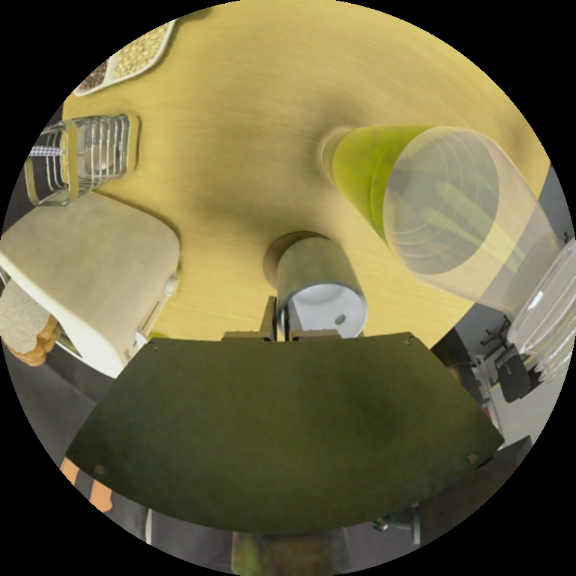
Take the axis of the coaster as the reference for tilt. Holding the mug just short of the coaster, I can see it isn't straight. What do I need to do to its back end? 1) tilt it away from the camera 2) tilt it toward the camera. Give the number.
1
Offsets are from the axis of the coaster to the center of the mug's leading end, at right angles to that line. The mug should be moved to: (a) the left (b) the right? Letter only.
a
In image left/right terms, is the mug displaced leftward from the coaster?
No
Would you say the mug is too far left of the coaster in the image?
No
